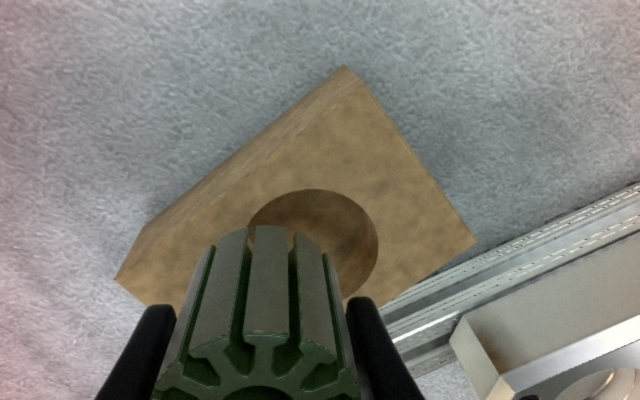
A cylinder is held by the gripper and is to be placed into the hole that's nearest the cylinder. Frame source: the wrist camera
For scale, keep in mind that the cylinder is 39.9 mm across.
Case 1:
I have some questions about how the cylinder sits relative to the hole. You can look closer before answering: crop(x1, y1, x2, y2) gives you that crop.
crop(100, 30, 470, 400)
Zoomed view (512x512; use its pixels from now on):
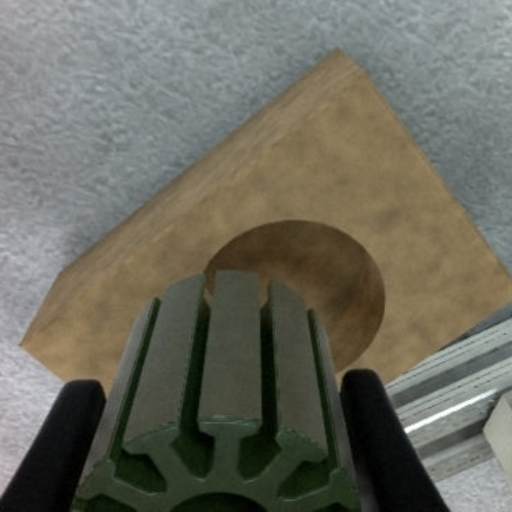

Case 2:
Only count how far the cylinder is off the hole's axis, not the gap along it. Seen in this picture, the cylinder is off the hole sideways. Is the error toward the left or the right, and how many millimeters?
Toward the left, 13.9 mm

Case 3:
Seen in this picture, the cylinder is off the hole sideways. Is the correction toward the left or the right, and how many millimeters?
Toward the right, 13.9 mm

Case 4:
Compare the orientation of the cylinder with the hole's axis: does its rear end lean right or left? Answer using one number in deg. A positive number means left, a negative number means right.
2

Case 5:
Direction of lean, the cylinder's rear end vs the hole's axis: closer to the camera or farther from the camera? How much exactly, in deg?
closer, 1 degree

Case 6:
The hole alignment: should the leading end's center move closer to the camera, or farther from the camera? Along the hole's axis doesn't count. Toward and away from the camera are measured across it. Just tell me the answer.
farther

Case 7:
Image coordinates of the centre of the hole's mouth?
(291, 308)

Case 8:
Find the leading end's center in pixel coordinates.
(229, 359)

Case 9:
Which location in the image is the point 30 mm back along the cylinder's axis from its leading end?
(222, 470)

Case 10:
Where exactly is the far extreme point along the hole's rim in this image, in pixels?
(295, 386)

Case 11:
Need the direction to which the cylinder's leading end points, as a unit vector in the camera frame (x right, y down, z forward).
[-0.07, -0.39, 0.92]

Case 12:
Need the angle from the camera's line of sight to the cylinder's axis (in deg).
34 degrees

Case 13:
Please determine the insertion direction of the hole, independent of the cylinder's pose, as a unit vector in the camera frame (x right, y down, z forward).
[-0.10, -0.41, 0.91]

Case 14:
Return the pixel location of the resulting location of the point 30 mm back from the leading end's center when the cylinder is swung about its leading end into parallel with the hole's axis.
(228, 473)

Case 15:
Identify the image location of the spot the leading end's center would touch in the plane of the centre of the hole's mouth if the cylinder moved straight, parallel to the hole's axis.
(230, 306)
